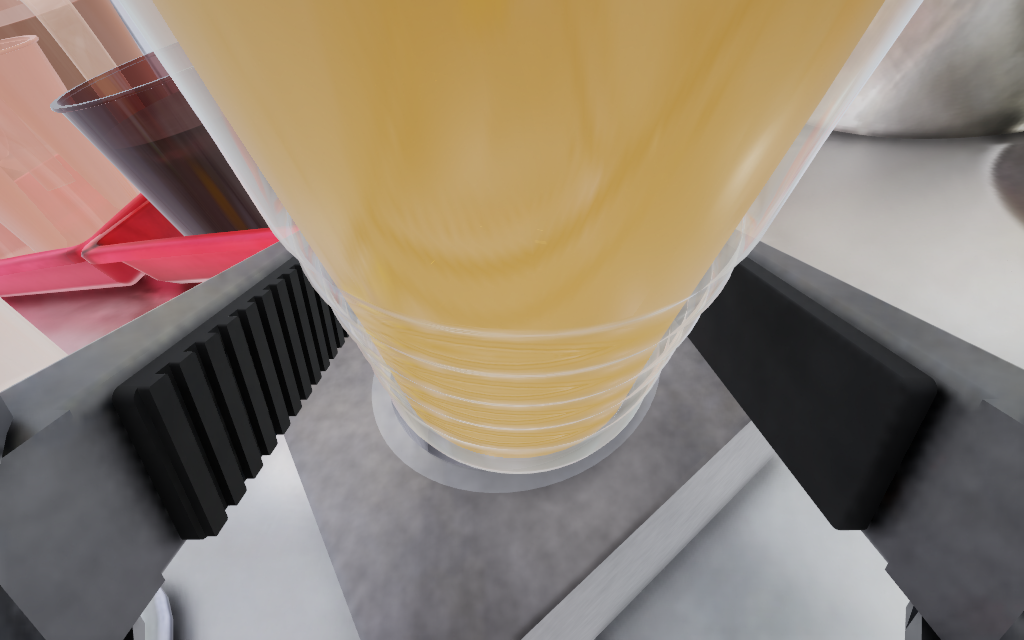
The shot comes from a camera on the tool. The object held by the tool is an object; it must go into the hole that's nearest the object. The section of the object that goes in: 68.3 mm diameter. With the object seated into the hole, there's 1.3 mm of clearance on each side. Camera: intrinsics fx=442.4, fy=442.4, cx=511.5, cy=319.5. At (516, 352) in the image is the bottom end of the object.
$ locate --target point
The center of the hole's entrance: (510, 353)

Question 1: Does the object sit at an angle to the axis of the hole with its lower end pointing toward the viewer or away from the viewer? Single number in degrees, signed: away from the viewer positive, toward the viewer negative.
+9.4
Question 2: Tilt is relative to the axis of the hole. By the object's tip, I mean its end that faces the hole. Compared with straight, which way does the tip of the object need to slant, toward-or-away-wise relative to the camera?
Toward the camera
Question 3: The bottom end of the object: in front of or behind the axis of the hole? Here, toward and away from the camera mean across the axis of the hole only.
In front
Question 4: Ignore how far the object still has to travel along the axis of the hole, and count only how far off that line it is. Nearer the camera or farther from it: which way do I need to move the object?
Farther from it.
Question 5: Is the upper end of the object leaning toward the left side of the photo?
No
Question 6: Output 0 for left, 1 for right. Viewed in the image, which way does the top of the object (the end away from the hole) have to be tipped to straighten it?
0
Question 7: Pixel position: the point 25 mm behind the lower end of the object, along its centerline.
(517, 286)
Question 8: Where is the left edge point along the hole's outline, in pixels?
(389, 385)
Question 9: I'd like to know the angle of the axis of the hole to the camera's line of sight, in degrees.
42.8°
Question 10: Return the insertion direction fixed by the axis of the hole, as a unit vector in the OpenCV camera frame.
[0.18, 0.71, 0.68]
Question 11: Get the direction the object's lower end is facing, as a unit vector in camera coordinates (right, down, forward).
[0.00, 0.62, 0.78]
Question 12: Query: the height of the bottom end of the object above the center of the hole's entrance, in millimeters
8.8 mm
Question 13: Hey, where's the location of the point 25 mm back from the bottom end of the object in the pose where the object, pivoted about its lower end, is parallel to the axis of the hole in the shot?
(497, 277)
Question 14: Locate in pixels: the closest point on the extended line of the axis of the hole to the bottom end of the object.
(504, 331)
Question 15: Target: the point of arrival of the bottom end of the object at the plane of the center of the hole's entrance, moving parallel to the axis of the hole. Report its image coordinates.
(522, 374)
